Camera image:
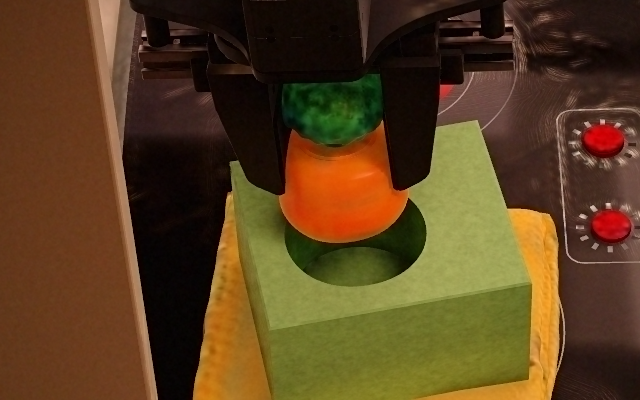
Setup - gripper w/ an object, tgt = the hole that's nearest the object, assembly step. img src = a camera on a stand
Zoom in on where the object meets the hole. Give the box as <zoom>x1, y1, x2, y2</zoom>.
<zoom>150, 20, 480, 350</zoom>
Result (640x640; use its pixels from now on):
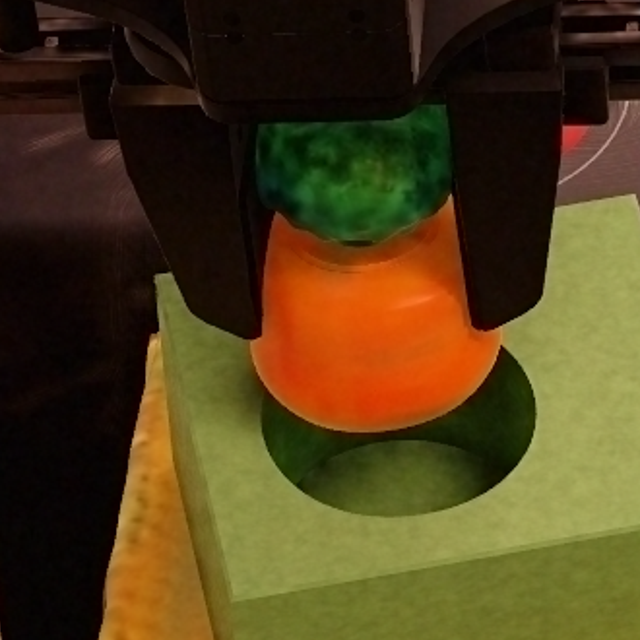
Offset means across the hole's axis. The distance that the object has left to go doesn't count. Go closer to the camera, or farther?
Closer.
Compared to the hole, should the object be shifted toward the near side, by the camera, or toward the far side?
Toward the near side, 6.6 mm.
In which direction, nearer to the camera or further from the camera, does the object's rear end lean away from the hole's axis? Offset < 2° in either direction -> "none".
Further
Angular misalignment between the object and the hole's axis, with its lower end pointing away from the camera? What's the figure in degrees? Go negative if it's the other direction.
-10
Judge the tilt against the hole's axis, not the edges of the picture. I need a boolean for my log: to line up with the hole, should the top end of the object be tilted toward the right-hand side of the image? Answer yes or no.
yes
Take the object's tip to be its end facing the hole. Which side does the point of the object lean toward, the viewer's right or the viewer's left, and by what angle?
The viewer's right, 3°
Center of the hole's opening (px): (398, 413)
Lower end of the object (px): (379, 366)
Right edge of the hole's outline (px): (536, 406)
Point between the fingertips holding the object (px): (371, 292)
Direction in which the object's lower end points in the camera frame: [0.10, 0.79, 0.60]
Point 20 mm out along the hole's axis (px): (393, 320)
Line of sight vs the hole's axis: 42°
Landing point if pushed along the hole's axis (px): (380, 380)
